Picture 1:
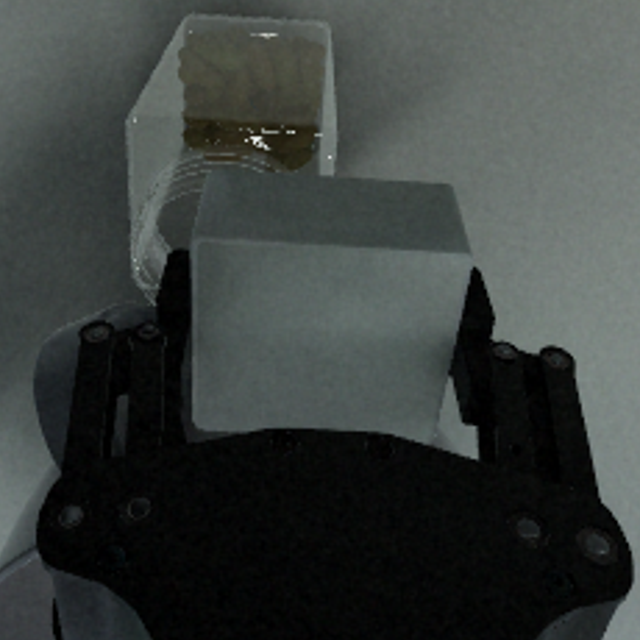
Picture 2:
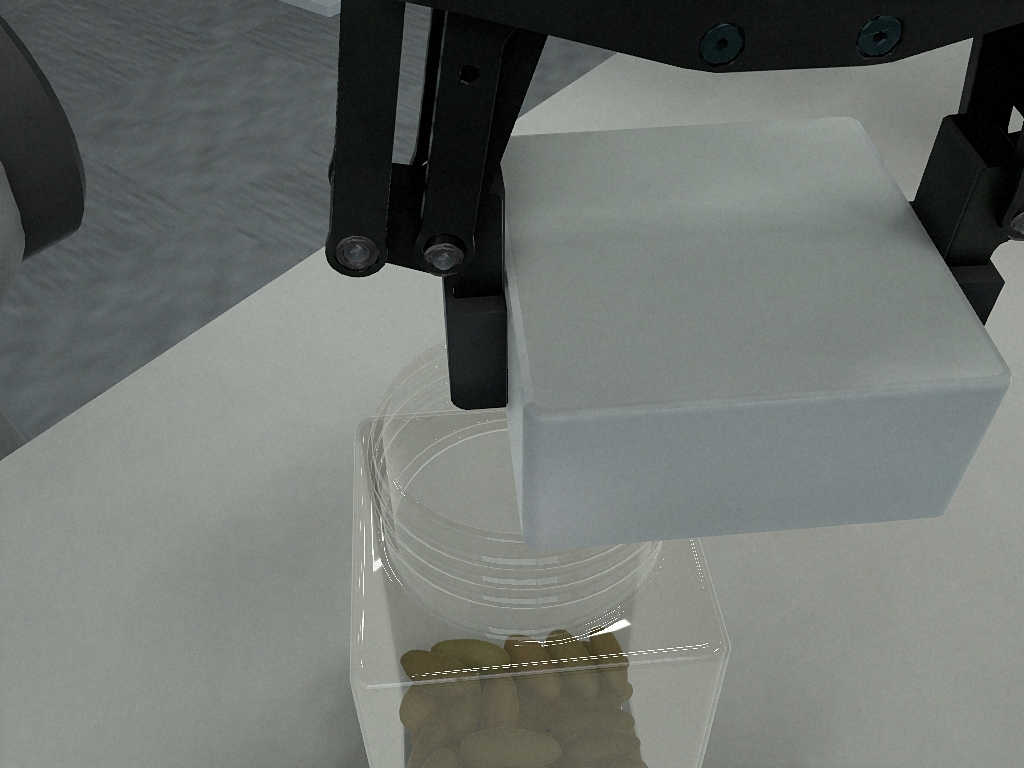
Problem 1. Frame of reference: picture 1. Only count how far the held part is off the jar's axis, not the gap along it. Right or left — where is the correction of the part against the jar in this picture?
Left
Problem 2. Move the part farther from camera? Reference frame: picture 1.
Yes
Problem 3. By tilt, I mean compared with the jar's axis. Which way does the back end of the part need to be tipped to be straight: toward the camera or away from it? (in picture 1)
The back end needs to be tipped toward the camera.
